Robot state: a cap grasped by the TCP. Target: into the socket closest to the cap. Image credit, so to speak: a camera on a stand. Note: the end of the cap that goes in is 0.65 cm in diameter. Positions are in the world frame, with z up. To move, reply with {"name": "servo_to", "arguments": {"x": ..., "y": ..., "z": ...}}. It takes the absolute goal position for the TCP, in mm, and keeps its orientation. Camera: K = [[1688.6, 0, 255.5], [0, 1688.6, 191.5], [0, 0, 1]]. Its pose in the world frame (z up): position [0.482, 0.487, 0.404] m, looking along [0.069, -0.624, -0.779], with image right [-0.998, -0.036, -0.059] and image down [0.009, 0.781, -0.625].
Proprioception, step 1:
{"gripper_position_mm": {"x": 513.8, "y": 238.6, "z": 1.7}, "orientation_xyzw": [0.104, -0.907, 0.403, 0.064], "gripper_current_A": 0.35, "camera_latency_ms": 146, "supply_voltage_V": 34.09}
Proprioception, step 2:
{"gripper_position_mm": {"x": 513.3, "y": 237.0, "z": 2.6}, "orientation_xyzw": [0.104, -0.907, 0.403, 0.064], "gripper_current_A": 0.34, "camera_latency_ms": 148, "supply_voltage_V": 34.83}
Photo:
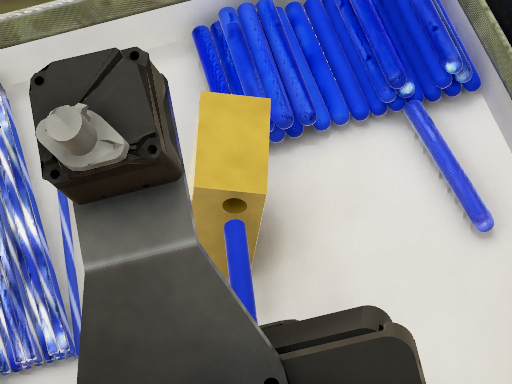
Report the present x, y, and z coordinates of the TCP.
{"x": 513.3, "y": 237.0, "z": 2.6}
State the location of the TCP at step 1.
{"x": 513.8, "y": 238.6, "z": 1.7}
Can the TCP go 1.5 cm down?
{"name": "servo_to", "arguments": {"x": 513.3, "y": 237.0, "z": -12.4}}
